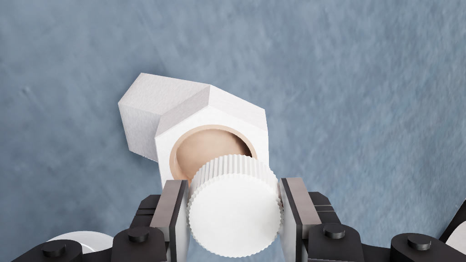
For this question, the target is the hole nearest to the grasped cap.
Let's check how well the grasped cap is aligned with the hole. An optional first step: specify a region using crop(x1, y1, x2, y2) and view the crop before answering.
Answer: crop(110, 12, 360, 262)
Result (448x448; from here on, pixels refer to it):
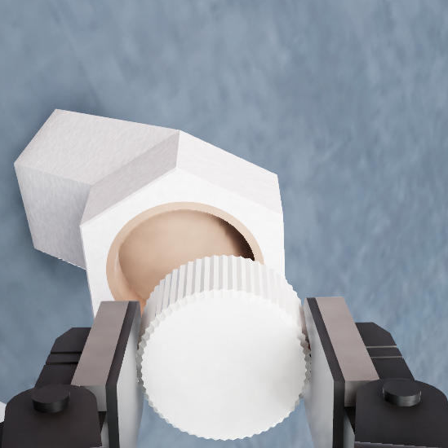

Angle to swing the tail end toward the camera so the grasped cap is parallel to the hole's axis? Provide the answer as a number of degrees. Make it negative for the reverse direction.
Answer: -4.6

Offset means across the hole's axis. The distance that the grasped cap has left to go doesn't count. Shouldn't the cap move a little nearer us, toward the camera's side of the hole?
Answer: No

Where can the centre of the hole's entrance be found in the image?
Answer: [185, 272]

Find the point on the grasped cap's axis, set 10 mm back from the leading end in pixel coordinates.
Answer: [223, 358]

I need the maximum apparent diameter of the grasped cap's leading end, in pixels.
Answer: 166 px

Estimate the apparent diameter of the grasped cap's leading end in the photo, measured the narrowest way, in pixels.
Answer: 144 px

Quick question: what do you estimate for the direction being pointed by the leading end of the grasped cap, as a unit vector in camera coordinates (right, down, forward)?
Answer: [0.00, -0.38, 0.93]

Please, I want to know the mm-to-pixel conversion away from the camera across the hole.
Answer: 3.7

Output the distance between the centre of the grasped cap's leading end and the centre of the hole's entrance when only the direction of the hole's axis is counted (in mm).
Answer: 39.6 mm

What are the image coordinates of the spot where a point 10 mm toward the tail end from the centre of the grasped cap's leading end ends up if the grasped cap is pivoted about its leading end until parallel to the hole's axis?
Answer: [224, 362]

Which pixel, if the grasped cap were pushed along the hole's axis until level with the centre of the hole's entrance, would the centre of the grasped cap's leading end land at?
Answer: [222, 230]
